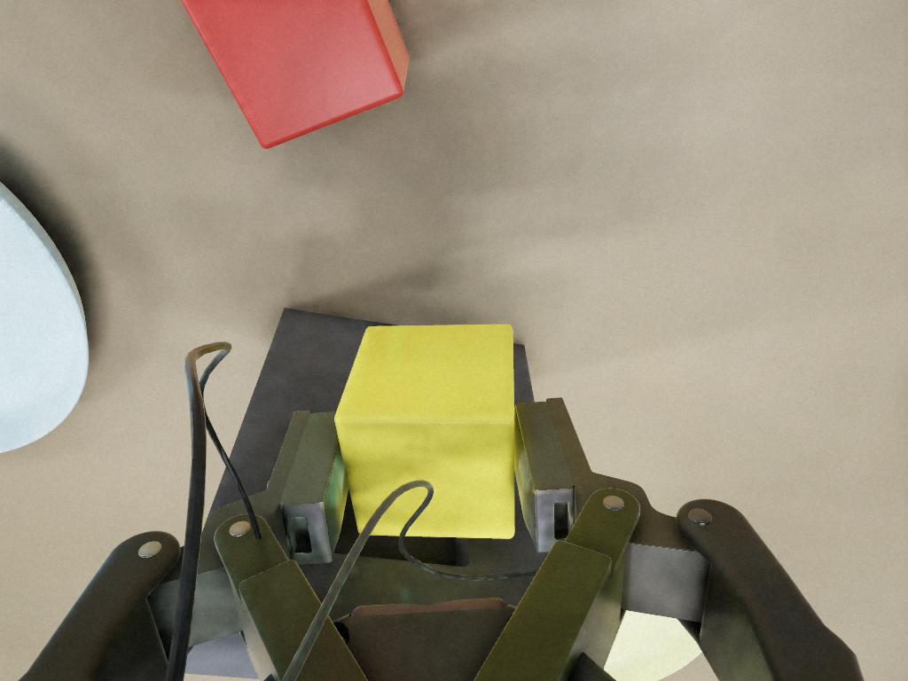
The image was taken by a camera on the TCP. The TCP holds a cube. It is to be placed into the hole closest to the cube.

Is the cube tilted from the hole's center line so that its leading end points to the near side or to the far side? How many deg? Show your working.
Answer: If it were straight, the cube would be seen about 42° from end-on
It's seen about 44° from end-on
Its back end leans 44 - 42 = 2° to the far side, so its leading end points to the near side
So: 2° to the near side
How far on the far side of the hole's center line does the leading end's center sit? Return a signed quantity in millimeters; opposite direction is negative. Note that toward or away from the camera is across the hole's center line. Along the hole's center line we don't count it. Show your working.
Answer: Leading end at (442, 482), hole at (391, 492)
Gap along the axis ≈ 8.0 mm
Pushed straight in, it lands at (437, 497)
Its miss has a component of 6.5 px to the far side
Scale that way ≈ 2.25 px/mm
Offset = 6.5 / 2.25 = 2.9 mm
So: 2.9
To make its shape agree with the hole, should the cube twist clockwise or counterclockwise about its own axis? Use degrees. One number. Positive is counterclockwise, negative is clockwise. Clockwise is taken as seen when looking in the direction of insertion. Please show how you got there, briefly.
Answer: Across its leading end, its midline runs from (372, 481) to (513, 482)
Matched to the hole, that would run from (371, 486) to (513, 478)
So it's rolled about 5° clockwise
So: 5
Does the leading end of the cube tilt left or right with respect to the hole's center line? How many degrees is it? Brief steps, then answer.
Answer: Leading end at (442, 482)
30 mm back along its center line: (435, 415)
If it were straight, that would be at (459, 419)
The difference has a component of 24.7 px left
At about 3.15 px/mm, that's 24.7 / 3.15 = 7.8 mm
Its back end leans asin(7.8 / 30) = 15° that way, so its leading end points right
So: 15° right
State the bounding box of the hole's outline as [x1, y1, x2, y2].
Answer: [300, 428, 469, 567]
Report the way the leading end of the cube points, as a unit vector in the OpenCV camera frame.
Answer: [0.06, 0.83, 0.55]
